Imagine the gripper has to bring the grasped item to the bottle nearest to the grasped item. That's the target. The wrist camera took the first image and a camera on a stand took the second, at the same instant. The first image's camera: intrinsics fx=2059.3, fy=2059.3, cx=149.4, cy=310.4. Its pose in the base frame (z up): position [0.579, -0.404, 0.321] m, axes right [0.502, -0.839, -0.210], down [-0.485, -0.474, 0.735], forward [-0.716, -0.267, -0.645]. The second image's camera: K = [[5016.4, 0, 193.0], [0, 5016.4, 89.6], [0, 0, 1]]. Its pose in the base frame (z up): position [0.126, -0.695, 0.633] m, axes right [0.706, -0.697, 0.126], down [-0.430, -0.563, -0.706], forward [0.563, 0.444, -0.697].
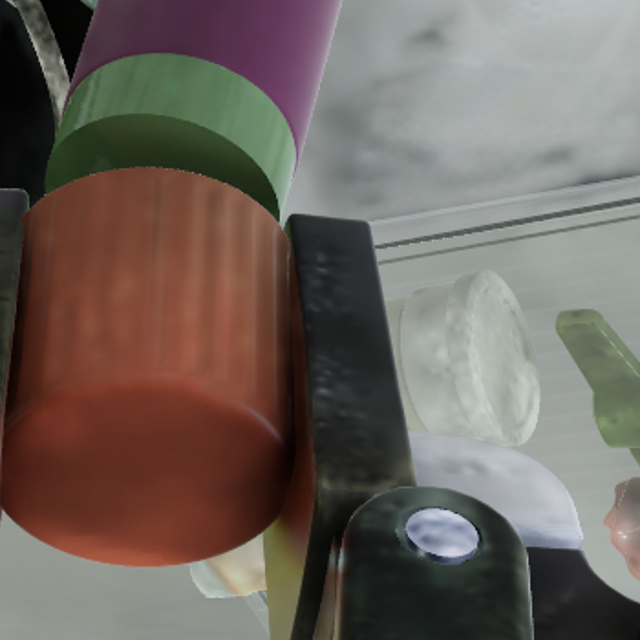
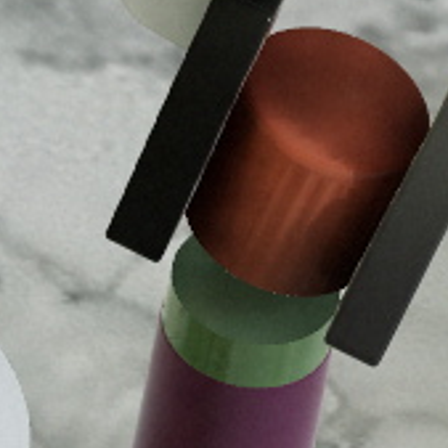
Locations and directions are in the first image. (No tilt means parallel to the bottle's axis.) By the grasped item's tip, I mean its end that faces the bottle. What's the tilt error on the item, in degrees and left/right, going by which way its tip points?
10° left
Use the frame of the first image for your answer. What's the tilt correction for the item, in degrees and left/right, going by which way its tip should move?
10° right
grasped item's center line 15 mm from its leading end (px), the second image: (318, 137)
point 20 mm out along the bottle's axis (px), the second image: (279, 163)
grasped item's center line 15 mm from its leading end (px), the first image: (143, 412)
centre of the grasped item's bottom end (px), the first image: (149, 270)
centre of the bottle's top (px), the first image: (161, 203)
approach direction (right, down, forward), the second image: [-0.13, 0.71, 0.70]
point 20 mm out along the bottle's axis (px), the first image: (108, 381)
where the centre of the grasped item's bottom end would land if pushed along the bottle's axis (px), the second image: (267, 273)
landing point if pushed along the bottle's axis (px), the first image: (172, 192)
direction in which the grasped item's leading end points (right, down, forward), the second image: [-0.30, 0.66, 0.69]
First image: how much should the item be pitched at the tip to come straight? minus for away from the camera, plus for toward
+3°
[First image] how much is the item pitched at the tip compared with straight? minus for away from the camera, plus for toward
-3°
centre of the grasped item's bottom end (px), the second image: (278, 220)
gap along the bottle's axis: 9.2 mm
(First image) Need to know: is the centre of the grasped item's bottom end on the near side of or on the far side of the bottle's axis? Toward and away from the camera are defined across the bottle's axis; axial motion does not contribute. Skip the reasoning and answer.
near side
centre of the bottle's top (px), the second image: (256, 280)
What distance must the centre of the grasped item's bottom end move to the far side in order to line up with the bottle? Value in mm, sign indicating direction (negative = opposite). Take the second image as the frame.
-1.5
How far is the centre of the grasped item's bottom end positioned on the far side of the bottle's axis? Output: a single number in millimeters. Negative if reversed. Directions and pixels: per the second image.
1.5
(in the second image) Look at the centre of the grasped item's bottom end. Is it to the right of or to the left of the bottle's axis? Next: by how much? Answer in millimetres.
1.2 mm right
